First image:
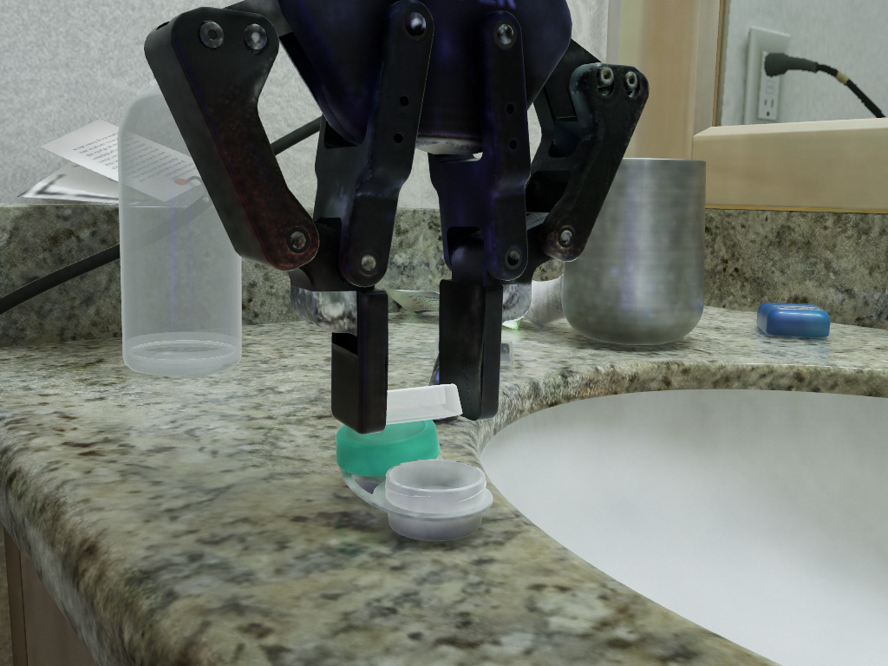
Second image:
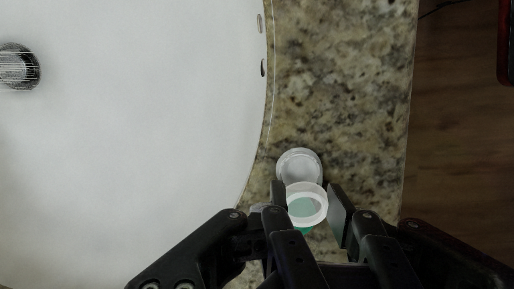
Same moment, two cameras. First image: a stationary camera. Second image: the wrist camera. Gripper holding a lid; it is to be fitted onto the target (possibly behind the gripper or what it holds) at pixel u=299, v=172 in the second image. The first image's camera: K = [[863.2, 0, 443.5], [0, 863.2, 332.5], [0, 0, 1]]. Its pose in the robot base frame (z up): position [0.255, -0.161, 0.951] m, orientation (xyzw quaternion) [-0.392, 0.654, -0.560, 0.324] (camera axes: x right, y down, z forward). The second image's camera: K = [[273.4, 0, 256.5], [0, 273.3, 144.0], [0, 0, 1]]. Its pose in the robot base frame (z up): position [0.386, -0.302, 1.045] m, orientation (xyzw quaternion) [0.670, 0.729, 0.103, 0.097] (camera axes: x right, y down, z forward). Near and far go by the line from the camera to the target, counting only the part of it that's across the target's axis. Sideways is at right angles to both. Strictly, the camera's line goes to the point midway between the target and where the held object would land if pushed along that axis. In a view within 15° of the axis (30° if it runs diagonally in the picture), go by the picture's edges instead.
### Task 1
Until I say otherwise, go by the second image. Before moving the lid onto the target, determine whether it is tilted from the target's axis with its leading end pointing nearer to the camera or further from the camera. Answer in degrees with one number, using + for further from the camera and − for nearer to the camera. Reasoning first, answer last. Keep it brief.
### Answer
If it were straight, the lid would be seen about 29° from end-on
It's seen about 43° from end-on
Its rear end leans 43 - 29 = 14° further from the camera, so its leading end points nearer to the camera
Answer: -14

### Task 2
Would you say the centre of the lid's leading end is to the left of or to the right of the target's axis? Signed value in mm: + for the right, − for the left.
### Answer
-4.4

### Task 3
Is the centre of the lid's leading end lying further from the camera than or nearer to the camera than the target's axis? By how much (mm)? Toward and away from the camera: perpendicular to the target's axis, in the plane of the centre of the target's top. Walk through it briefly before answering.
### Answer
The second image: leading end at (302, 200), target at (299, 172)
The first image: leading end at (406, 420), target at (435, 474)
Let g be the gap along the axis, d the offset away from the second image's camera, and s the offset to the right in the second image
s ≈ -4.4 mm
In the second image it looks 17.1 mm out along the axis: 0.4 g + 0.91 d + 0.03 s = 17.1
In the first image it looks 14.8 mm out along the axis: 0.95 g + 0.19 d - 0.26 s = 14.8
Solving: g = 11.6 mm, d = 13.8 mm
Answer: 13.8 mm further

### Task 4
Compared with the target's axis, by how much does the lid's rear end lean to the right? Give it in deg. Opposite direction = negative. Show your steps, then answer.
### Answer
Leading end at (302, 200)
10 mm back along its center line: (304, 212)
If it were straight, that would be at (305, 208)
The difference has a component of 1.7 px to the left
At about 1.65 px/mm, that's 1.7 / 1.65 = 1.0 mm
Its rear end leans asin(1.0 / 10) = 6° that way, so its leading end points to the right
Answer: -6
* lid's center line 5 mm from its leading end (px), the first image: (404, 402)
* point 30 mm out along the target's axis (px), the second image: (307, 193)
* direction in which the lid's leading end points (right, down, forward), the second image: [0.02, -0.51, 0.86]
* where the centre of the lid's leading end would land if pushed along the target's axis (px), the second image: (299, 192)
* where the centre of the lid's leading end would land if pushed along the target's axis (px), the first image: (406, 460)

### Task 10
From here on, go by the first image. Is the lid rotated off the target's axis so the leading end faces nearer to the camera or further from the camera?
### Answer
nearer
